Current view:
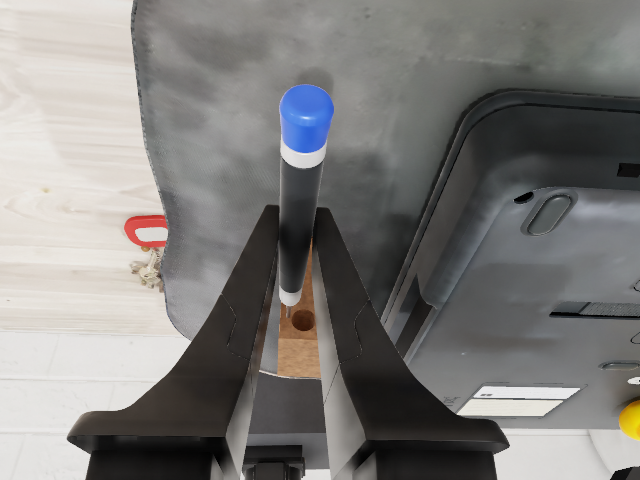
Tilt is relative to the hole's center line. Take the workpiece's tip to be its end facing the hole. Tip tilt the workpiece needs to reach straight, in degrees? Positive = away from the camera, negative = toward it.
-3.8°
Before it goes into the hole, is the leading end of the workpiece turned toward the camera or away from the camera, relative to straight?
away
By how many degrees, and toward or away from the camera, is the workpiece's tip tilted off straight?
3.8 degrees, away from the camera.
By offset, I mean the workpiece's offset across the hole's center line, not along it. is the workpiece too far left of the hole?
yes
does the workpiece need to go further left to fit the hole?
no
